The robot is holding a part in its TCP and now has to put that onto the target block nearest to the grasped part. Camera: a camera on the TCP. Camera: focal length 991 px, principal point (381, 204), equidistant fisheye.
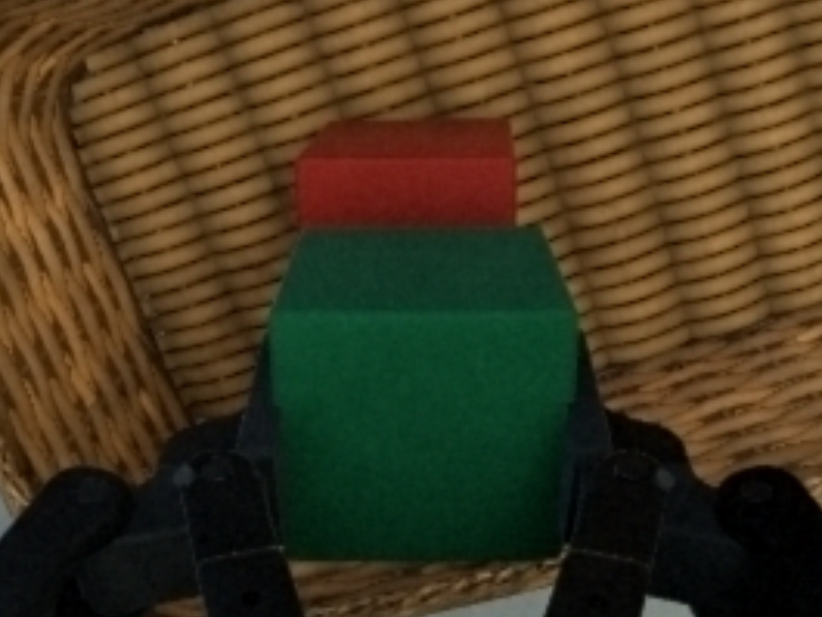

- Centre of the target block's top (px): (406, 264)
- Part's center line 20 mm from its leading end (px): (423, 374)
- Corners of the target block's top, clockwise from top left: (291, 158), (517, 155), (516, 365), (304, 364)
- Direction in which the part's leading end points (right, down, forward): [0.04, -0.26, 0.97]
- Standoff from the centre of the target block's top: 16 mm
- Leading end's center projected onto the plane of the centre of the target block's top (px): (426, 308)
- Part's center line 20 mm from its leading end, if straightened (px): (416, 373)

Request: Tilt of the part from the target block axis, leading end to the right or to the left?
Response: Left

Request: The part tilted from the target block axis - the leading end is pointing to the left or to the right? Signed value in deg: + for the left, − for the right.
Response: 3

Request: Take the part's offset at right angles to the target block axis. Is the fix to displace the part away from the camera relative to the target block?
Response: No

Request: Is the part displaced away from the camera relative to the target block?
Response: Yes

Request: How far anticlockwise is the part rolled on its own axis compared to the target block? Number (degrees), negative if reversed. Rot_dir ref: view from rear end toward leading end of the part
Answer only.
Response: -1

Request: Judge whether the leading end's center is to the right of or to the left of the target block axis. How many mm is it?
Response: 6 mm right

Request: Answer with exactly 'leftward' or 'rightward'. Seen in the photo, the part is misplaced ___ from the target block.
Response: rightward
